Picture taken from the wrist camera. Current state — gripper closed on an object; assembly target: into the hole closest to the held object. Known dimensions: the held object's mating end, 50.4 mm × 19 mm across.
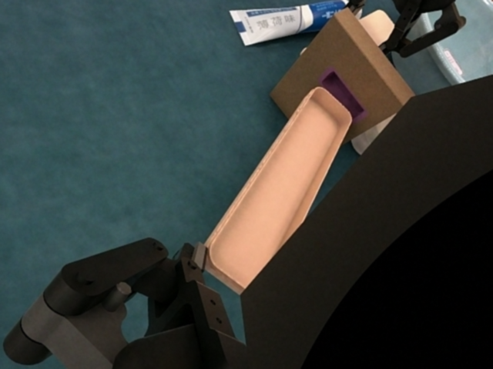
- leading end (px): (330, 104)
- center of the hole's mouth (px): (342, 96)

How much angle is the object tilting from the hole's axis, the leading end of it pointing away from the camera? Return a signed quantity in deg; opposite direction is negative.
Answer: 6

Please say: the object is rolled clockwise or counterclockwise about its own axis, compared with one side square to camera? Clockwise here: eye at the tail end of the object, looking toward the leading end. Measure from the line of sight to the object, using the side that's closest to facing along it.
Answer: clockwise

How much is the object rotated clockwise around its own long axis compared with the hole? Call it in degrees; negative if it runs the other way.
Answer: 0

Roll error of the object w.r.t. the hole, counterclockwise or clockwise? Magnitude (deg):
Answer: 0°
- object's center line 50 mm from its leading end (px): (313, 134)
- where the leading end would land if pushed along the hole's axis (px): (339, 98)

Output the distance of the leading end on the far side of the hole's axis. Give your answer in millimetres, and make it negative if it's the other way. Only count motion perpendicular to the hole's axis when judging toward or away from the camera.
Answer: 4.2
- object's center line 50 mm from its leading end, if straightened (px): (300, 127)
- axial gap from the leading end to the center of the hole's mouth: 15.2 mm

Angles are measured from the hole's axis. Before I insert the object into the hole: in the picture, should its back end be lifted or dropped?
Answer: Lifted

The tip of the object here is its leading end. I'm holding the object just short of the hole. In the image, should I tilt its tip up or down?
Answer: Down
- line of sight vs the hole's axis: 38°
